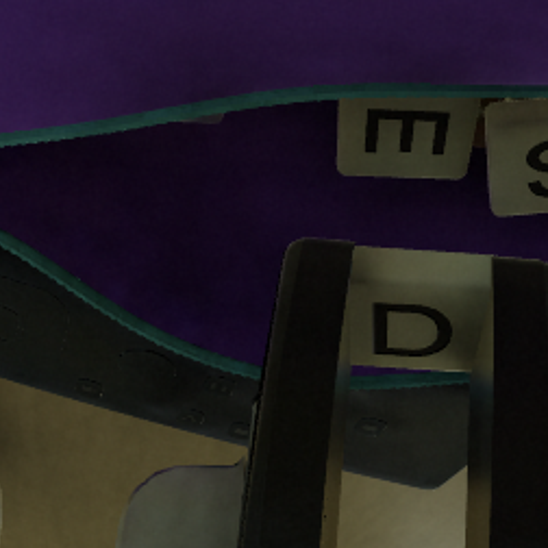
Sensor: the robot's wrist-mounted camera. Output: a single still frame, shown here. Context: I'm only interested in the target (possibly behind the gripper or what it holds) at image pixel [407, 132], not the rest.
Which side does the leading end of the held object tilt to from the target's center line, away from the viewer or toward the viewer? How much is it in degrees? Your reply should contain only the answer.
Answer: 2 degrees toward
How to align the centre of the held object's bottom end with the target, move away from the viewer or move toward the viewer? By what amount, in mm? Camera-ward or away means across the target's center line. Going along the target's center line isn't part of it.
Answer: 1.6 mm toward
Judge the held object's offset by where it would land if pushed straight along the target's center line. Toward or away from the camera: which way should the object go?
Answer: Toward the camera
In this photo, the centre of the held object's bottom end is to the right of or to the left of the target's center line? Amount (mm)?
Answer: 0.2 mm right
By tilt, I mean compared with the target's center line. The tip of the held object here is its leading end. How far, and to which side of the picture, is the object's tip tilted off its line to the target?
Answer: 5° to the right
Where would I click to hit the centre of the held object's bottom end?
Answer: (415, 296)
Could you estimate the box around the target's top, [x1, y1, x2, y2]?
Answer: [335, 75, 486, 183]
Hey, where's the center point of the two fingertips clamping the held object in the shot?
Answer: (415, 296)
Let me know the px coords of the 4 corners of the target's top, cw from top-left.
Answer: (338, 75), (486, 81), (466, 183), (335, 178)
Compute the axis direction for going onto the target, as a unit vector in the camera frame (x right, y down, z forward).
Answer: [-0.05, -0.81, 0.59]
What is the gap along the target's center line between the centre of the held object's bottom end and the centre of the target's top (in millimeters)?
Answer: 26.6
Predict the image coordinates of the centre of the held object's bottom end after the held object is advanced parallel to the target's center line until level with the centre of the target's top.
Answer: (408, 140)
